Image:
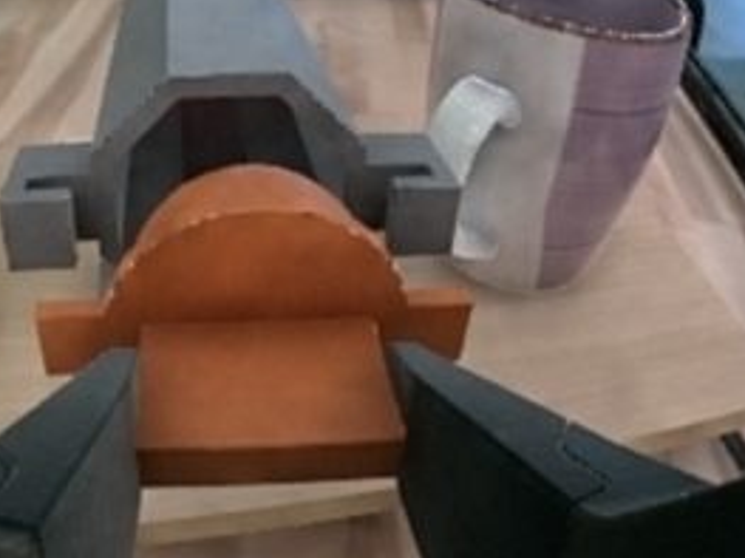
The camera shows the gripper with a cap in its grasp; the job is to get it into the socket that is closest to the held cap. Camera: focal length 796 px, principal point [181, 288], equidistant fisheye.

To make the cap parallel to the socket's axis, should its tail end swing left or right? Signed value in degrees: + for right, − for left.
1
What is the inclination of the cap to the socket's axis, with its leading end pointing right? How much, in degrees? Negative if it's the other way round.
1
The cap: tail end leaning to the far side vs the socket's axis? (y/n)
Yes
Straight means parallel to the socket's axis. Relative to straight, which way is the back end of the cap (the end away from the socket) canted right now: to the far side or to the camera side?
Far side
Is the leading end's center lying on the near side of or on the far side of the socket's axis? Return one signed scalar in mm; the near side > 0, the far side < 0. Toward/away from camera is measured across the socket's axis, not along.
-6
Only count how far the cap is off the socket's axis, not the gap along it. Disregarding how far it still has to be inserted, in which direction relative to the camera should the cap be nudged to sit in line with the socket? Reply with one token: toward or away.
toward
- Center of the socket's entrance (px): [230, 203]
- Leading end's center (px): [247, 257]
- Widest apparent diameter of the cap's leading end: 214 px
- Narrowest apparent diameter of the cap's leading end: 176 px
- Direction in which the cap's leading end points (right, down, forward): [0.00, -0.60, 0.80]
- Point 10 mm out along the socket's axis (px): [234, 231]
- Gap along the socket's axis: 9 mm
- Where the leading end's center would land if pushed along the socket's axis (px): [243, 229]
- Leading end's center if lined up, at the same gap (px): [234, 229]
